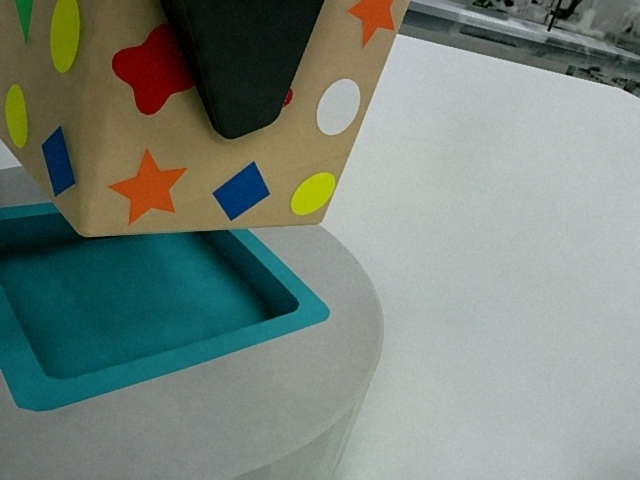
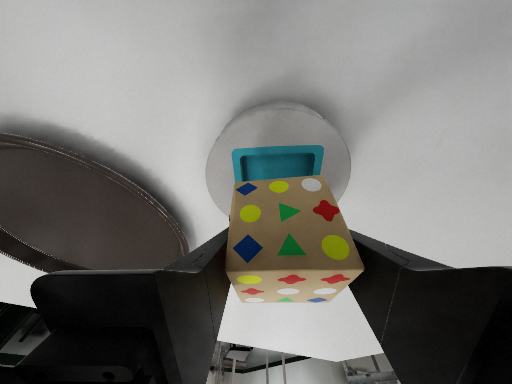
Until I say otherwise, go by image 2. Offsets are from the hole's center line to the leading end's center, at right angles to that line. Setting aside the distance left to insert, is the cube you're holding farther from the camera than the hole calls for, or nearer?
Farther

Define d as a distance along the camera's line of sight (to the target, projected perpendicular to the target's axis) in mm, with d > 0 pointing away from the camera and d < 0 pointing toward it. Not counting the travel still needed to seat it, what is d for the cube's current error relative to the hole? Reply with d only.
0.8

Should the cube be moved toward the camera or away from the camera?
toward the camera

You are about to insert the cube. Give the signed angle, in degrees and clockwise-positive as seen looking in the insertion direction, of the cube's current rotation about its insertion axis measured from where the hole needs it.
-3°

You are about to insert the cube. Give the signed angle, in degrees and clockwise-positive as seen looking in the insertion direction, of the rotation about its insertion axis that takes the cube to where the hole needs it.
+3°

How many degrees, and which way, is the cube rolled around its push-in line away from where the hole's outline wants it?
3° counterclockwise.

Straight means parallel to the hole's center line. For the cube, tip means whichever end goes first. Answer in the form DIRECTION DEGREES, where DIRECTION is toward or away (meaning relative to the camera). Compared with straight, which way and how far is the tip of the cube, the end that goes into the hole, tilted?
toward 8
